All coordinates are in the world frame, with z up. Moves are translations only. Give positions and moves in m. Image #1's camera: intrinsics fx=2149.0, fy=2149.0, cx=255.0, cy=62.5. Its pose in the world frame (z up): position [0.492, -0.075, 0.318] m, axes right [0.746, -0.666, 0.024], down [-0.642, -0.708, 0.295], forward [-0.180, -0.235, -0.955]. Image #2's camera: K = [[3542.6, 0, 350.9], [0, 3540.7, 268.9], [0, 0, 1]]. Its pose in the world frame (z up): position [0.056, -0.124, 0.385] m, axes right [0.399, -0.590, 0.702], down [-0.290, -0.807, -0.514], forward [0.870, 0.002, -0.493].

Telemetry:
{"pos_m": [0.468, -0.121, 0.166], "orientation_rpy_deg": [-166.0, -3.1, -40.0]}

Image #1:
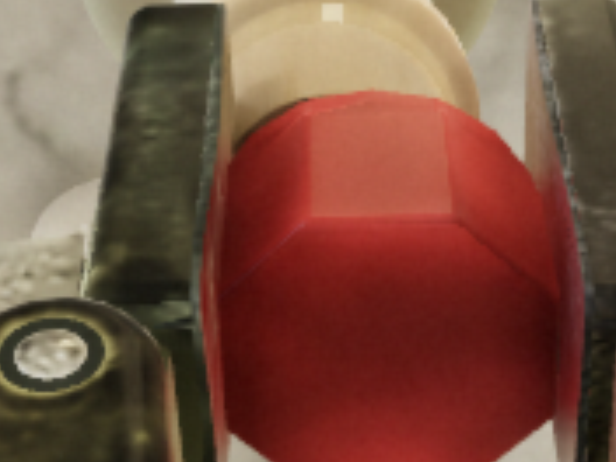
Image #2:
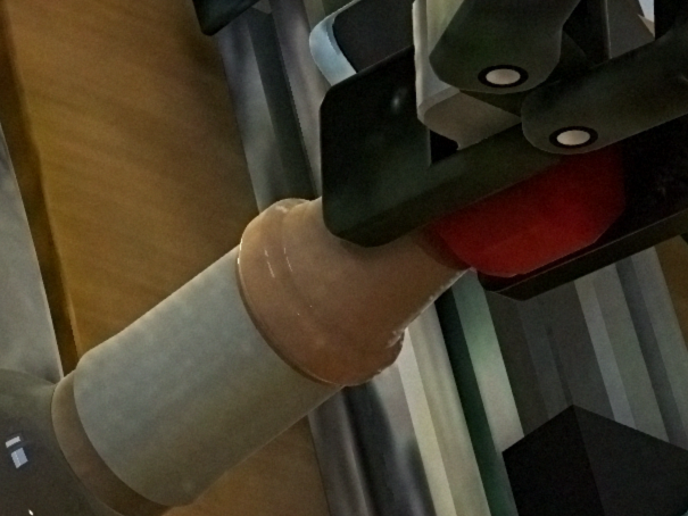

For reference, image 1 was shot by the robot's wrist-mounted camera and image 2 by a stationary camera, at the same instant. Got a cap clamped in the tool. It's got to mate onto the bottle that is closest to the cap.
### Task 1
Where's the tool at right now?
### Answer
[0.468, -0.121, 0.166]
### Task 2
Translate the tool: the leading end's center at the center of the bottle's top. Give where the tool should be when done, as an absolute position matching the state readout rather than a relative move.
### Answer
[0.466, -0.120, 0.160]
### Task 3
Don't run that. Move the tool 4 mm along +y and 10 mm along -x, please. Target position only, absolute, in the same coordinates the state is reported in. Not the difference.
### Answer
[0.458, -0.117, 0.166]
